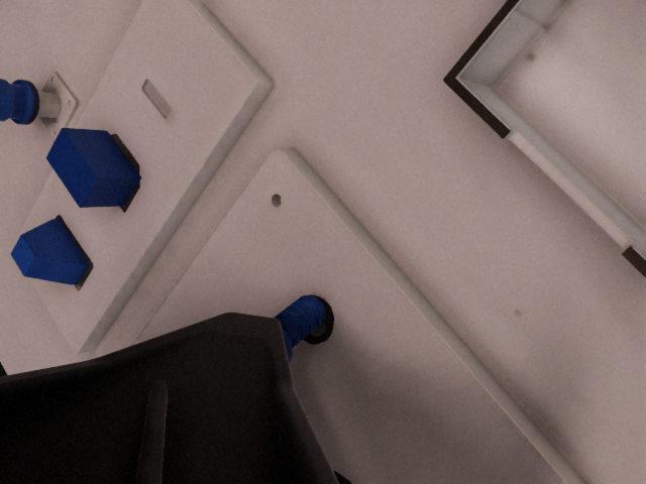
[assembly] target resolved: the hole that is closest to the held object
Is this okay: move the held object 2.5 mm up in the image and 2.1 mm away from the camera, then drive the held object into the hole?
No. That move goes the wrong way. Swing the held object's back end 15° up in the image, pivoting on its leading end. Move the held object 2.5 mm down in the image and 2.1 mm away from the camera. Then slide it straight in.
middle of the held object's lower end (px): (311, 309)
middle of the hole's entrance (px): (312, 319)
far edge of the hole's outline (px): (299, 323)
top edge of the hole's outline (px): (308, 302)
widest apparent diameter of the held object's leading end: 33 px
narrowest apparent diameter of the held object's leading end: 26 px
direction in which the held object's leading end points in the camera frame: [0.47, -0.31, 0.83]
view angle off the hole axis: 37°
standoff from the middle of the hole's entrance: 2.3 mm
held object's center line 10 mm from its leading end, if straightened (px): (287, 316)
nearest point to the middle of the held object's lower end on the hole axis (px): (307, 321)
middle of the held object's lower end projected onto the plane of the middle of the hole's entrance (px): (316, 308)
